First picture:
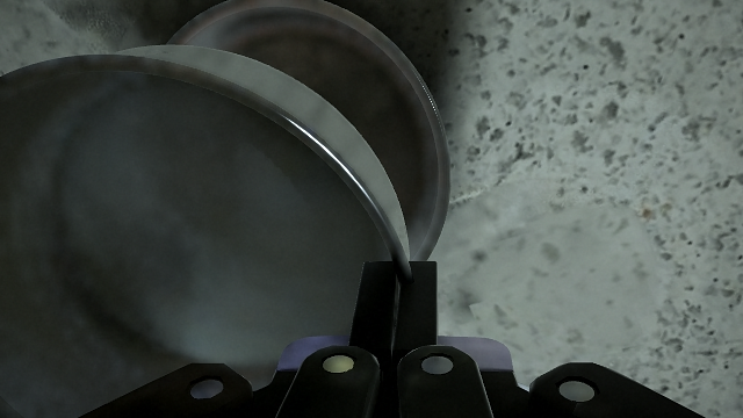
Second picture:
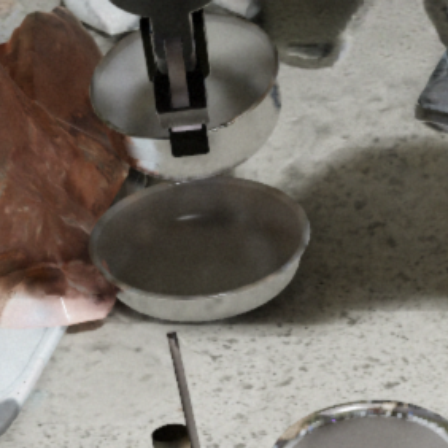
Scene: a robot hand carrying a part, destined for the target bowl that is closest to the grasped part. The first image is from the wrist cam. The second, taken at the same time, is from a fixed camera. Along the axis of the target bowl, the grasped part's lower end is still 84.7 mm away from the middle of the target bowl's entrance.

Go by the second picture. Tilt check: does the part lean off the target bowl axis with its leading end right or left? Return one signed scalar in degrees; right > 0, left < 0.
7

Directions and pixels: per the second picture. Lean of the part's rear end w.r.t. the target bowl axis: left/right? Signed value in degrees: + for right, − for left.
-7

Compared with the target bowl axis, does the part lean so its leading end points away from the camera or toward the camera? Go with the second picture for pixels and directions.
Away

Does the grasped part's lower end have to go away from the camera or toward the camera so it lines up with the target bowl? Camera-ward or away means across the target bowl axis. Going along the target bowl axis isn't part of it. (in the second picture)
Away

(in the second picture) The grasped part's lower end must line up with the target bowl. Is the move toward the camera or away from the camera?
Away

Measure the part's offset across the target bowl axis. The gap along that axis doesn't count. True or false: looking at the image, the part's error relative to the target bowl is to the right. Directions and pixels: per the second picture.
True

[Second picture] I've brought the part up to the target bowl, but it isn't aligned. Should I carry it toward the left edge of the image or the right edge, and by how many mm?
The left edge, 6.3 mm
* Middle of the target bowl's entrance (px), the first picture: (281, 171)
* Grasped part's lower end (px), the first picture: (219, 230)
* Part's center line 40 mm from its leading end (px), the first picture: (158, 316)
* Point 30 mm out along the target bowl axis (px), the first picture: (248, 192)
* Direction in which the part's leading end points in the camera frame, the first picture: [0.12, -0.42, 0.90]
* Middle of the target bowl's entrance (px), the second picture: (198, 235)
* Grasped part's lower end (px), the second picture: (198, 129)
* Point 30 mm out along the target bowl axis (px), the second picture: (194, 193)
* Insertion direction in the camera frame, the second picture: [0.07, 0.81, 0.58]
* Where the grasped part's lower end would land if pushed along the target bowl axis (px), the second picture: (211, 250)
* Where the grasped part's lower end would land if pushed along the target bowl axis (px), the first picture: (324, 156)

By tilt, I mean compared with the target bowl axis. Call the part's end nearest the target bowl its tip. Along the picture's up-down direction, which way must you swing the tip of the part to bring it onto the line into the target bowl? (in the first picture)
Downward

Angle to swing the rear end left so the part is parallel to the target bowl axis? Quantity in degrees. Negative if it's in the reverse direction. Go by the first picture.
9

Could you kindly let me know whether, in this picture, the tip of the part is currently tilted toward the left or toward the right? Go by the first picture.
The tip is tilted toward the left.
